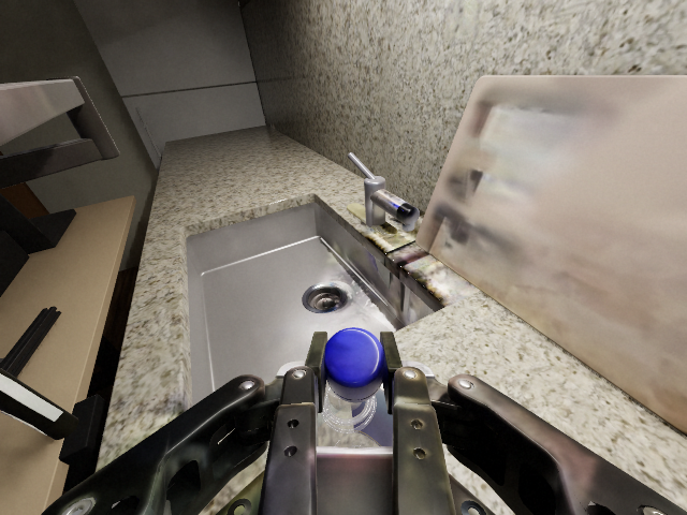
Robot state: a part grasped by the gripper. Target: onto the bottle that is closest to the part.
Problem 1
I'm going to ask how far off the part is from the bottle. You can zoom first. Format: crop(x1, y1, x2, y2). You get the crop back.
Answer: crop(260, 290, 400, 430)
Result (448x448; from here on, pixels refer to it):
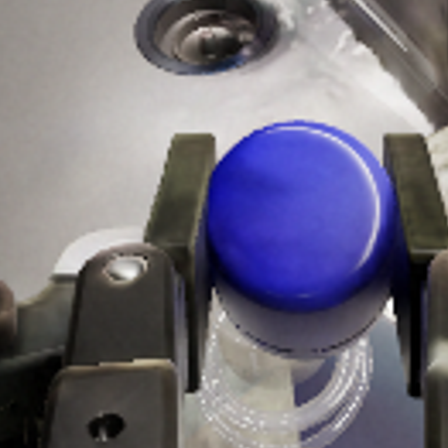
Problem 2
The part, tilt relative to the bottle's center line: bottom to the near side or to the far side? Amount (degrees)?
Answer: 10° to the far side
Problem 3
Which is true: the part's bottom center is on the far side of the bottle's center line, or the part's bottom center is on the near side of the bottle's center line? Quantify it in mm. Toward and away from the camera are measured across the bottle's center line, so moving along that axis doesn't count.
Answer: 2.4 mm to the near side
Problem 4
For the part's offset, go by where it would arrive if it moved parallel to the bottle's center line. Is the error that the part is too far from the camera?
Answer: No
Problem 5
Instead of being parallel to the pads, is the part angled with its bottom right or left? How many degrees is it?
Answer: 2° right
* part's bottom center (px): [303, 262]
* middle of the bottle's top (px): [268, 282]
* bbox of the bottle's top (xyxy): [197, 218, 340, 355]
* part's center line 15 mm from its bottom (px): [299, 224]
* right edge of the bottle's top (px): [340, 272]
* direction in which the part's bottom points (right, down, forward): [0.07, 0.70, 0.71]
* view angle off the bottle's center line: 30°
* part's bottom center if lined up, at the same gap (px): [264, 254]
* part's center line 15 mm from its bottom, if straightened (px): [298, 209]
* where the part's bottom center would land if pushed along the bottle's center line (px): [305, 290]
